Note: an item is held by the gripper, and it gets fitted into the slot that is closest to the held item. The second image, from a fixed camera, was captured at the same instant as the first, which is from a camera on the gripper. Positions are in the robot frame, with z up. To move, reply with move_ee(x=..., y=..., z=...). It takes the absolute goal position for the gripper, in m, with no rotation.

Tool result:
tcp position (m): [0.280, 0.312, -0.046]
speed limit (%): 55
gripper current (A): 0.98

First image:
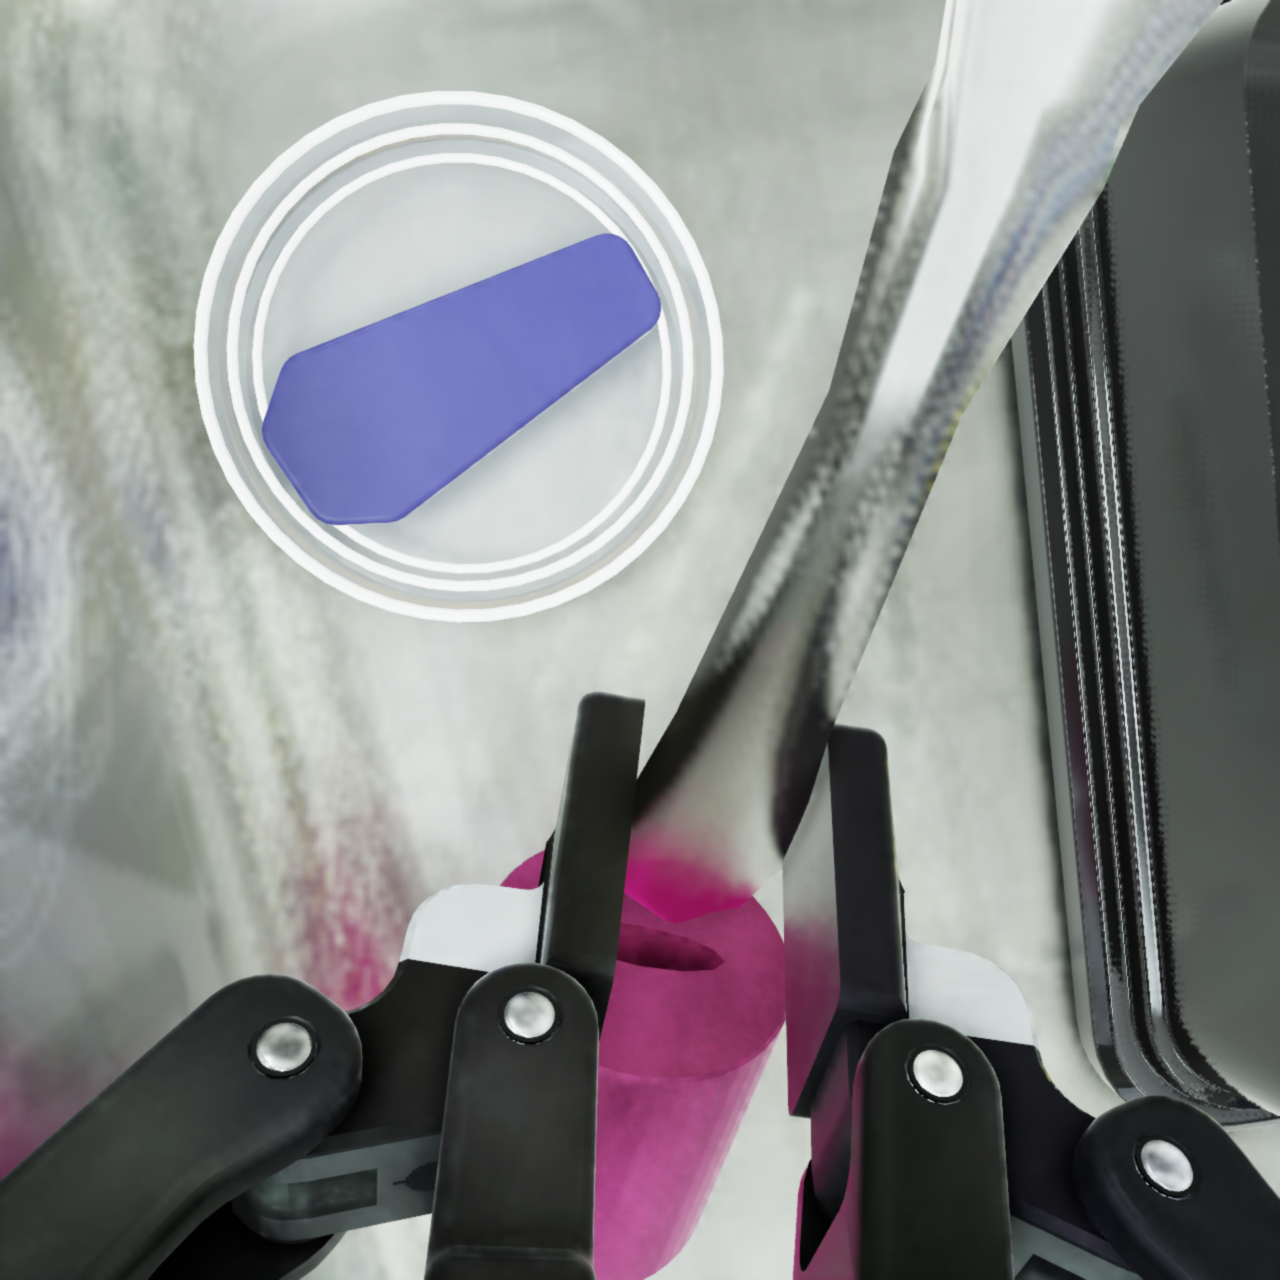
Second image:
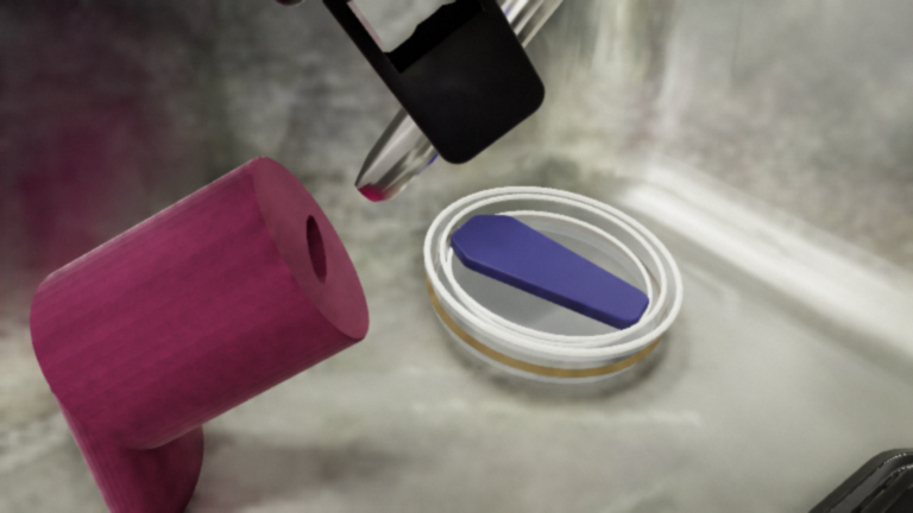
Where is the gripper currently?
[0.280, 0.312, -0.046]
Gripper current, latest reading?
0.98 A
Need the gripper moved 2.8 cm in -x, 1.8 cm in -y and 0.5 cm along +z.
move_ee(x=0.252, y=0.294, z=-0.041)
